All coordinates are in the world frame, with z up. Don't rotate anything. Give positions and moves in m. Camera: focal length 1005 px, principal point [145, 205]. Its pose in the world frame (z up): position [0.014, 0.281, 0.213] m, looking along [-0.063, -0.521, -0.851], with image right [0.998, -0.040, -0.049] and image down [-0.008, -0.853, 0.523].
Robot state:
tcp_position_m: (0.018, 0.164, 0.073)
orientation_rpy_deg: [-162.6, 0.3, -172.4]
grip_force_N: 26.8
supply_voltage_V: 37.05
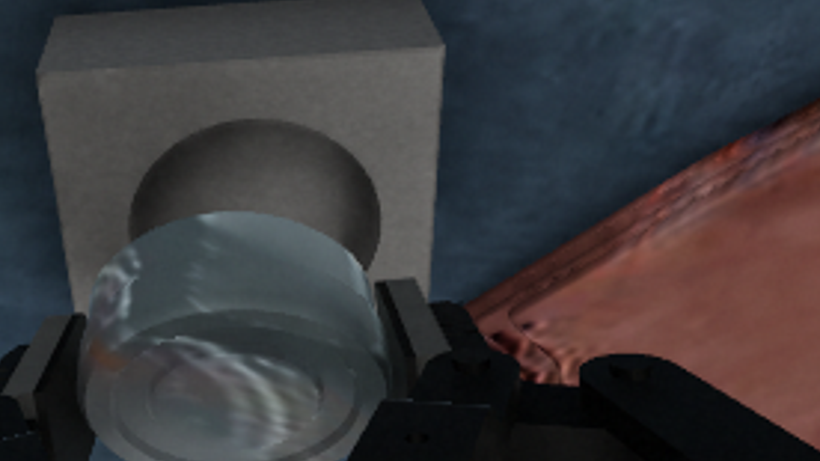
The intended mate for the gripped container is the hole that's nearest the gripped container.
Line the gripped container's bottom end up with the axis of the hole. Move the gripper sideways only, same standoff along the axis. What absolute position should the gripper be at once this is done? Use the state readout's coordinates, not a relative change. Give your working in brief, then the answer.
Now at (0.018, 0.164, 0.073)
Move by (0.006, -0.006, 0.000)
x: 0.018 + 0.006 = 0.024
y: 0.164 - 0.006 = 0.158
z: 0.073 + 0.000 = 0.073
So: (0.024, 0.158, 0.073)
